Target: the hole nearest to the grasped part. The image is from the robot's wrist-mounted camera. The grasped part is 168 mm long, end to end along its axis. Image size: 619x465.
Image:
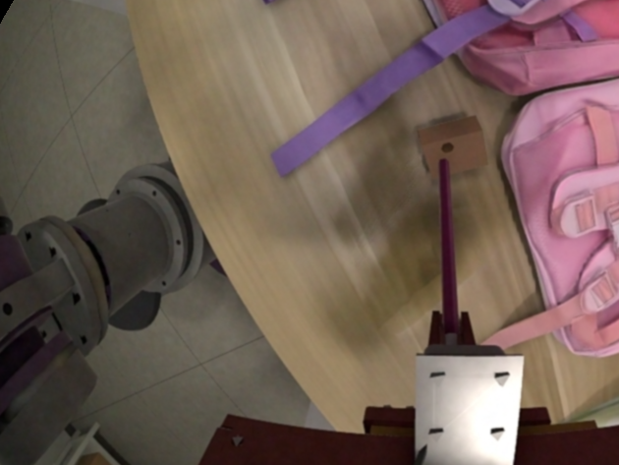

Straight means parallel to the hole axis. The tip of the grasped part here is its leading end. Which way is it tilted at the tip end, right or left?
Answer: right
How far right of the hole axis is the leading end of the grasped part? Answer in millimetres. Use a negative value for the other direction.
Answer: -6
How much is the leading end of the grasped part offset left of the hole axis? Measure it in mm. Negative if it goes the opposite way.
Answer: +6
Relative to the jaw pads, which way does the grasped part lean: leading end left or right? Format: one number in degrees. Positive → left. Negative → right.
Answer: +1.6
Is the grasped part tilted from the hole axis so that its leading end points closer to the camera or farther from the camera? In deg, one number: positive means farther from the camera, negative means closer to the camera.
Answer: +6.1
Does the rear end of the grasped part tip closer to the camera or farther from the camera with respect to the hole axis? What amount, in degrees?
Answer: 6.1° closer
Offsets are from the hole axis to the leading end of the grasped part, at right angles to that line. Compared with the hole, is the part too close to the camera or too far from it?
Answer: Too far
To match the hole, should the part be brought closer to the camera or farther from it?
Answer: Closer
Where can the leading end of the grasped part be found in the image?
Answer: (443, 162)
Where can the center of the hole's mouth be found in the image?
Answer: (447, 147)
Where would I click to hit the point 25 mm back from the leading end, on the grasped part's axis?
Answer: (444, 181)
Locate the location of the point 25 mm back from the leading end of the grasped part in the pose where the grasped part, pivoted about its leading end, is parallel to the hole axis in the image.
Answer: (449, 183)
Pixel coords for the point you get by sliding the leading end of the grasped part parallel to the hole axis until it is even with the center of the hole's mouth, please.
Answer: (441, 153)
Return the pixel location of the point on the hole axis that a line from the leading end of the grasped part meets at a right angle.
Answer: (450, 156)
